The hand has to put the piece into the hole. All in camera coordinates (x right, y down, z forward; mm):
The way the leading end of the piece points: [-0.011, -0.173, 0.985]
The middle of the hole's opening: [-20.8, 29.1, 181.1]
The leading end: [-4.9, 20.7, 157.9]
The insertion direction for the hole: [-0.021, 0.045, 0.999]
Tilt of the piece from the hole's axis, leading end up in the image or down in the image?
Up
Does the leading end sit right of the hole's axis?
Yes
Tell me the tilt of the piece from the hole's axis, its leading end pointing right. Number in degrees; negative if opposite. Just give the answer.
1
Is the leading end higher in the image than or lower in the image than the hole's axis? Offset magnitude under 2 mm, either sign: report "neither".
Higher
